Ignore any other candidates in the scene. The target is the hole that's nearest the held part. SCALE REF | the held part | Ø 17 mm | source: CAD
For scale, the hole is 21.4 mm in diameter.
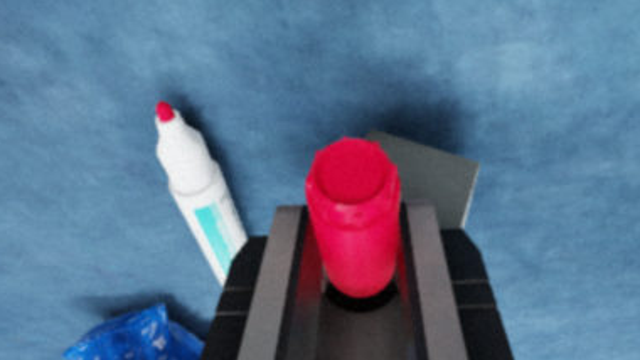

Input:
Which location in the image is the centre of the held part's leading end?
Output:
x=360, y=259
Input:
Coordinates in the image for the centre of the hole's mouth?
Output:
x=360, y=266
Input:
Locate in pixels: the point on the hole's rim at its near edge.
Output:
x=362, y=313
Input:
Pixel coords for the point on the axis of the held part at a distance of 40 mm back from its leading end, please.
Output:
x=352, y=181
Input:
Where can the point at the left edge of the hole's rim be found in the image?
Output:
x=316, y=268
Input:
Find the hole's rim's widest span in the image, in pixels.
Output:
87 px
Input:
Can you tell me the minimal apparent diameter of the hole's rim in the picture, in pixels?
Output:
85 px
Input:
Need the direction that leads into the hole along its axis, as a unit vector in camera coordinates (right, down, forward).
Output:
[0.03, 0.77, 0.64]
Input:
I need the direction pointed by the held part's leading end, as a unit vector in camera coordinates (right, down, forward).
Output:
[0.04, 0.65, 0.76]
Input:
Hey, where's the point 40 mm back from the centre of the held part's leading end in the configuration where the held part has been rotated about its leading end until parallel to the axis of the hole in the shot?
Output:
x=355, y=148
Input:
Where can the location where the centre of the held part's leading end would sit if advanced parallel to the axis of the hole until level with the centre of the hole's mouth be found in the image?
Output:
x=360, y=265
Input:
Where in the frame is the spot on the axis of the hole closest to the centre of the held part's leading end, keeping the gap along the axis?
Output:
x=360, y=261
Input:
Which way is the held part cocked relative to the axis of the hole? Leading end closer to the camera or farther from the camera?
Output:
Farther
